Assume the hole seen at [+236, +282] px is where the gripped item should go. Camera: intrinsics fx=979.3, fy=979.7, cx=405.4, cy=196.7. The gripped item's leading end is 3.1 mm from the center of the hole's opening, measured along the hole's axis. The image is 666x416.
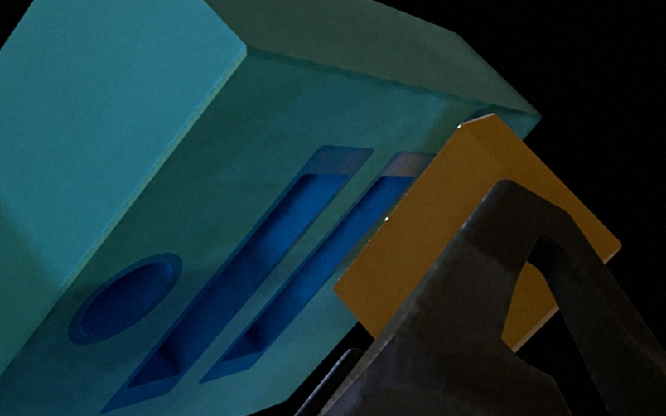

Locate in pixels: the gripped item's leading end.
(409, 203)

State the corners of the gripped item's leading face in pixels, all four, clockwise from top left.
(460, 122), (495, 110), (366, 270), (329, 289)

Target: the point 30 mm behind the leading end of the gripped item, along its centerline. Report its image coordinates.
(514, 319)

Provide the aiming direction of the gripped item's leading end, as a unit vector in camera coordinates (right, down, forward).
[-0.65, -0.72, 0.24]

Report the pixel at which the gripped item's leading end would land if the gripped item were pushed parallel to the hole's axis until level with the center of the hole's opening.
(398, 192)

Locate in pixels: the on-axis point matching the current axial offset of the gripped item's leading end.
(247, 295)

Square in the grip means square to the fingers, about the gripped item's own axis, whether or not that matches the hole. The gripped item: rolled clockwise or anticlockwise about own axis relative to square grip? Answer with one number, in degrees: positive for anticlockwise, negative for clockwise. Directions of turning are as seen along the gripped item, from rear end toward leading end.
-0.1

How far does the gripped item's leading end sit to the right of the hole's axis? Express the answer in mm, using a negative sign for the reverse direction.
32.5

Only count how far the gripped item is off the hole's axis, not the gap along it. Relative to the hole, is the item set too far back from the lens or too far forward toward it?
Too far back from the lens, 23.0 mm.

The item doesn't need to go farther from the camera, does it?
No, it doesn't.

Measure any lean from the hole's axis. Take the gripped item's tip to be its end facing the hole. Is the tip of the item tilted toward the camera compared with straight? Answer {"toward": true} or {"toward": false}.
{"toward": true}

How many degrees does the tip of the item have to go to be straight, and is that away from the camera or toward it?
2.8°, away from the camera

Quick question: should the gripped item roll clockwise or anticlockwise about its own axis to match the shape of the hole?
clockwise

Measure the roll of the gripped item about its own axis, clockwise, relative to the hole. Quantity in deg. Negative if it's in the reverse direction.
-16.1

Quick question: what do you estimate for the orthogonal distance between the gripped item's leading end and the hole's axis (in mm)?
39.9 mm
